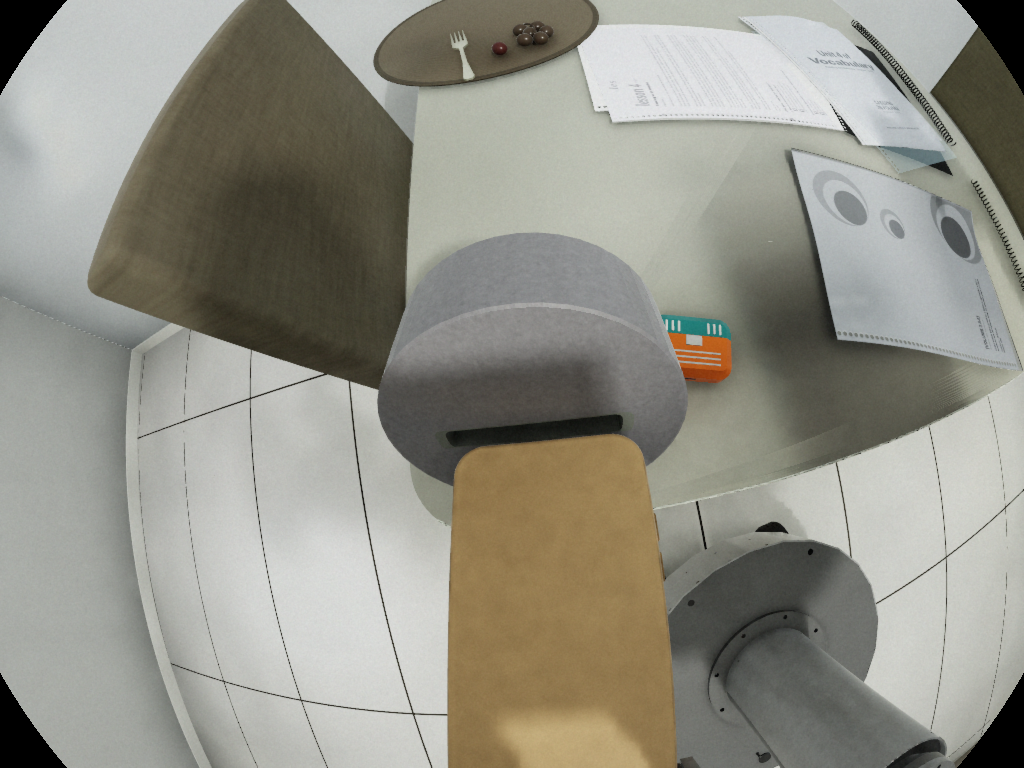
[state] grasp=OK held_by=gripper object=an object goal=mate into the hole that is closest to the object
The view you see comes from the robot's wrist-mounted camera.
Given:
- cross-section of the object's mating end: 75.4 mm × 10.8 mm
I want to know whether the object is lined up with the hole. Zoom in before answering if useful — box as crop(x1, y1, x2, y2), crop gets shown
crop(250, 168, 850, 768)
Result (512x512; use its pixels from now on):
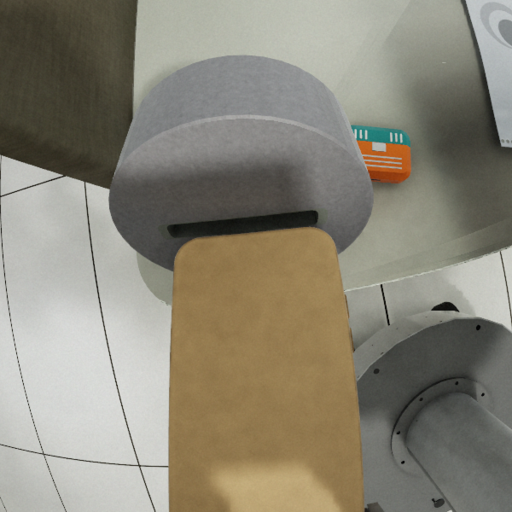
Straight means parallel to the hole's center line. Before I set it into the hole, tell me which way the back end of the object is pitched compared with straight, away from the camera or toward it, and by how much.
Away from the camera by 6°
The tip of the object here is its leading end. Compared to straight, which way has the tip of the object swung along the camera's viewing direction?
Toward the camera
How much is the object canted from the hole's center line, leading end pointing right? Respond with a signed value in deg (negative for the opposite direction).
-1
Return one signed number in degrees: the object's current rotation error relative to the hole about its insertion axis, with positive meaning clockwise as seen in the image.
2
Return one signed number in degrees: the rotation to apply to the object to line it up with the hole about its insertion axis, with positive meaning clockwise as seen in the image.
-2
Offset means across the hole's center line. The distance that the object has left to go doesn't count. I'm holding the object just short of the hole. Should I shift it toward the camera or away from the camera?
I should shift it away from the camera.
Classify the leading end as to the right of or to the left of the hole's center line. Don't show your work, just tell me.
right
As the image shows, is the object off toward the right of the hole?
Yes
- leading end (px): [253, 235]
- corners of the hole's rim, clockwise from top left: [165, 225], [318, 209], [317, 223], [172, 238]
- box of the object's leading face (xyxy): [190, 224, 316, 244]
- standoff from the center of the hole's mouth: 0.82 cm
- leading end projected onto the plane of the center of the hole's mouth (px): [252, 221]
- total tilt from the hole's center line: 7°
